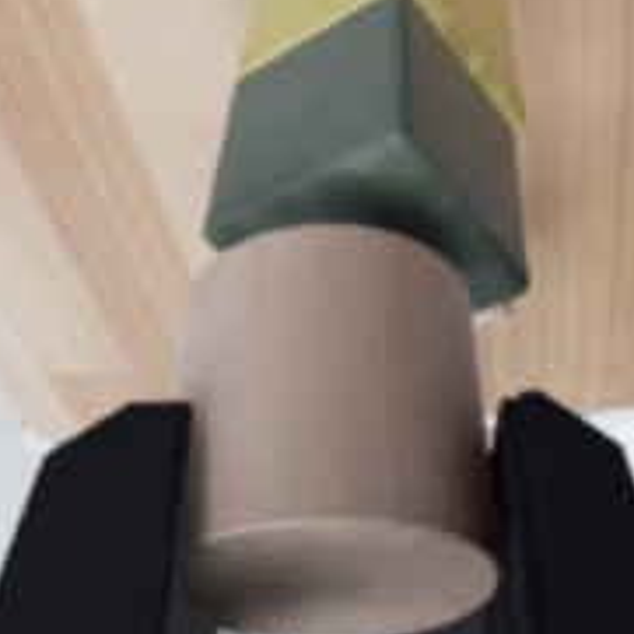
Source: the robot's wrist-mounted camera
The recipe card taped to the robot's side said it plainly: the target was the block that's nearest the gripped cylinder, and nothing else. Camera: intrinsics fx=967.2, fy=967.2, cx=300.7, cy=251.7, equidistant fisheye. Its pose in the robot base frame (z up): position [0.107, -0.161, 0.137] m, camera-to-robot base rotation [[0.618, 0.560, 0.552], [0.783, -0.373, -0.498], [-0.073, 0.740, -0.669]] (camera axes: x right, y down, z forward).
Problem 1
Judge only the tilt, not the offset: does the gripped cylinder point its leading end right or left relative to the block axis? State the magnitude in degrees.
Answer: 4° left

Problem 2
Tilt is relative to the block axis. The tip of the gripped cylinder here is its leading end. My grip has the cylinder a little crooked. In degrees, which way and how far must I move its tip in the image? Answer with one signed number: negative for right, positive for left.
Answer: -4°

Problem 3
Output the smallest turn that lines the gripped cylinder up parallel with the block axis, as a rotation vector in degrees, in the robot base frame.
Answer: [2, -3, 0]

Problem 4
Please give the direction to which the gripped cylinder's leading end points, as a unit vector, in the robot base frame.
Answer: [-0.06, -0.04, -1.00]

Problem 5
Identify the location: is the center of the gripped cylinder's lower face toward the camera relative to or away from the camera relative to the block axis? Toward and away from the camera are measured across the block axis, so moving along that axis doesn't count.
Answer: toward

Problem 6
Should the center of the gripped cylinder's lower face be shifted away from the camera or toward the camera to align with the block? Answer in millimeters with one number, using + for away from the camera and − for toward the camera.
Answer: +3.5

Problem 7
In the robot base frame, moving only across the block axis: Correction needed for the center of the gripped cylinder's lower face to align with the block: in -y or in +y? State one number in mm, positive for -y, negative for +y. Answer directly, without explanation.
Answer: -1.1

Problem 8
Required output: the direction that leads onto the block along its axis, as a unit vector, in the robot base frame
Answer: [0.00, 0.00, -1.00]

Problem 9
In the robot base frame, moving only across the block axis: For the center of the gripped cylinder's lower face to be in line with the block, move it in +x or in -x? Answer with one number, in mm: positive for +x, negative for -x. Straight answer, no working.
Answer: +5.4
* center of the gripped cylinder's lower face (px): [327, 319]
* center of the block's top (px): [370, 269]
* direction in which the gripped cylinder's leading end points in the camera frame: [0.00, -0.76, 0.65]
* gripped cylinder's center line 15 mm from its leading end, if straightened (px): [317, 450]
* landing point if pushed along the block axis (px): [332, 245]
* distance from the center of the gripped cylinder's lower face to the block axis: 5.5 mm
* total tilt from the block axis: 4°
